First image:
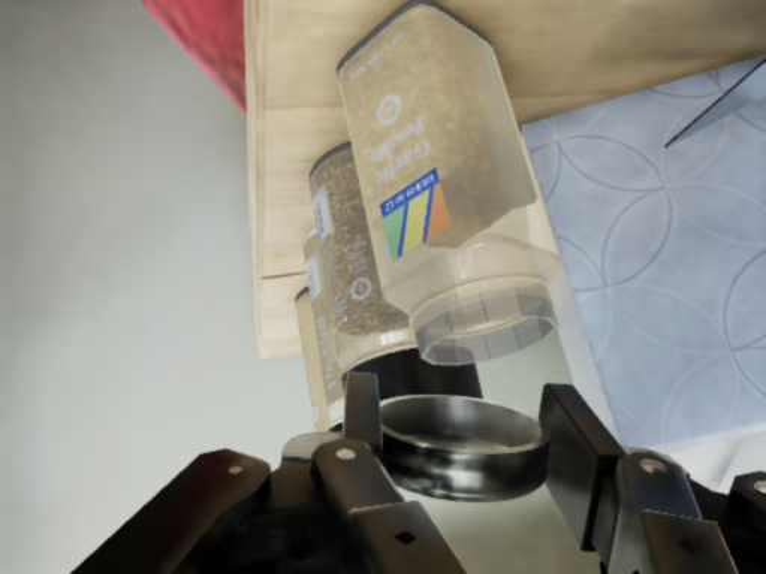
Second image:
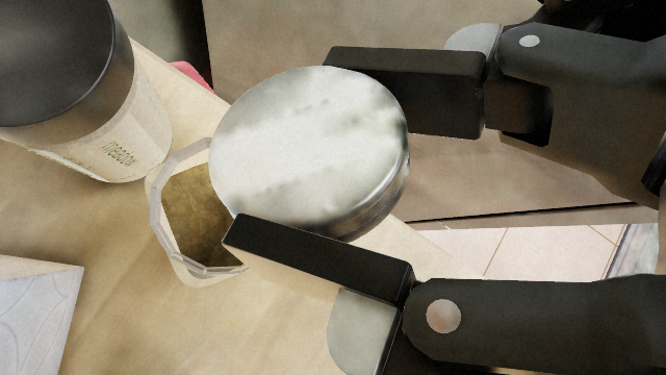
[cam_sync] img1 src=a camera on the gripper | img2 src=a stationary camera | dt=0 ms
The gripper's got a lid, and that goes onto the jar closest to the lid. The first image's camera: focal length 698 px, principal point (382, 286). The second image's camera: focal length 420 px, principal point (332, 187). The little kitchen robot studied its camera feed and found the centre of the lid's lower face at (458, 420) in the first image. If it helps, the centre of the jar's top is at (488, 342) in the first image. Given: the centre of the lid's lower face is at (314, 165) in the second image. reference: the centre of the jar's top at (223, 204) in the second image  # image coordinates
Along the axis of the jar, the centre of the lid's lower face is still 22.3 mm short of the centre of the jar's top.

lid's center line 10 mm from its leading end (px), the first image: (454, 460)
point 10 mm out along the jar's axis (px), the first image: (497, 377)
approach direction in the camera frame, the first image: [-0.18, -0.91, 0.38]
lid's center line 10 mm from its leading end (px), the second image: (305, 139)
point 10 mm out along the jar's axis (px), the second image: (222, 200)
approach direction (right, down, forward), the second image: [-0.23, 0.12, 0.97]
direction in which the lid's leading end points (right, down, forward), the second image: [0.16, 0.51, 0.84]
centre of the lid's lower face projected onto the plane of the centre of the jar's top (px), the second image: (300, 178)
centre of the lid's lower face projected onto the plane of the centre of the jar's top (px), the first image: (438, 332)
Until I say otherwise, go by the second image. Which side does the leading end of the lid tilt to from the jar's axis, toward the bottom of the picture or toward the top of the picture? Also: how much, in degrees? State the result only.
24.0 deg down
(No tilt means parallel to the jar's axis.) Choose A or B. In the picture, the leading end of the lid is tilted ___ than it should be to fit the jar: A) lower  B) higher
A
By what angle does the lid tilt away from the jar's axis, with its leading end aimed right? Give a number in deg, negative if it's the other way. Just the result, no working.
21.2
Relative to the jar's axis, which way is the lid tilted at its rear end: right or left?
left
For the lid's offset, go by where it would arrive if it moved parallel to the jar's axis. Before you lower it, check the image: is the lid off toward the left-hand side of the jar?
No
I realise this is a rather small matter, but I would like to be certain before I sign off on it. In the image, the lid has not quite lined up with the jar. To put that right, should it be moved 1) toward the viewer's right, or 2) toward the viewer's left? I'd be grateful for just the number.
2
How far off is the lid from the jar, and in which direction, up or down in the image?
7.8 mm up
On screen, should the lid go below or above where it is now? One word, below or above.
below
